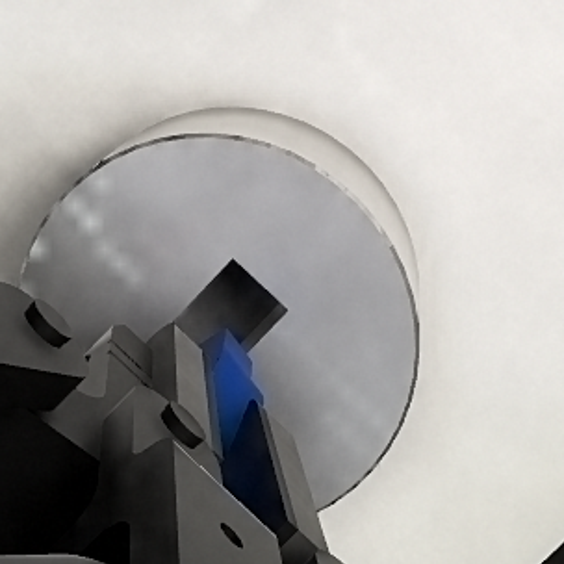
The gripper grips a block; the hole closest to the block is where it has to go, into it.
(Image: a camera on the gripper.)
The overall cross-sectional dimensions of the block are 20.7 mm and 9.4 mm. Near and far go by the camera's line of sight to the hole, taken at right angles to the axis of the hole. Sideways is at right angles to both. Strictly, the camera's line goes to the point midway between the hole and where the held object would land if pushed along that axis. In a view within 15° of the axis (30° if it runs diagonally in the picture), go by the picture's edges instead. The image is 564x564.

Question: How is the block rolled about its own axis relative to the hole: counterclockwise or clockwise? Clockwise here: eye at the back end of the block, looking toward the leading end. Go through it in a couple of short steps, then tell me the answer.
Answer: Across its leading end, its midline runs from (175,359) to (202,394)
Matched to the hole, that would run from (171,362) to (205,391)
So it's rolled about 13° clockwise
So: clockwise

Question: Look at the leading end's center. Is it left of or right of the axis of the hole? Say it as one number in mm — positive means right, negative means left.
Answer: -0.2

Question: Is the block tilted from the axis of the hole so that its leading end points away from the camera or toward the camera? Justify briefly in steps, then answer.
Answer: Leading end at (188,377)
10 mm back along its center line: (182,410)
If it were straight, that would be at (176,402)
The difference has a component of 4.5 px away from the camera
At about 6.93 px/mm, that's 4.5 / 6.93 = 0.6 mm
Its back end leans asin(0.6 / 10) = 3° that way, so its leading end points toward the camera
So: toward

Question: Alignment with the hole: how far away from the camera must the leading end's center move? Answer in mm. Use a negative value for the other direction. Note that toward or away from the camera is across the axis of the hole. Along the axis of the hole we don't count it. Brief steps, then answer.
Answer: Leading end at (188,377), hole at (210,337)
Gap along the axis ≈ 4.9 mm
Pushed straight in, it lands at (194,365)
Its miss has a component of 32.7 px away from the camera
Scale that way ≈ 6.47 px/mm
Offset = 32.7 / 6.47 = 5.1 mm
So: -5.1

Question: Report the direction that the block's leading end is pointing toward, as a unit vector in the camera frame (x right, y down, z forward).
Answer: [0.10, -0.20, 0.97]

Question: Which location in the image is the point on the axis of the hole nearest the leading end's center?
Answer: (204,347)
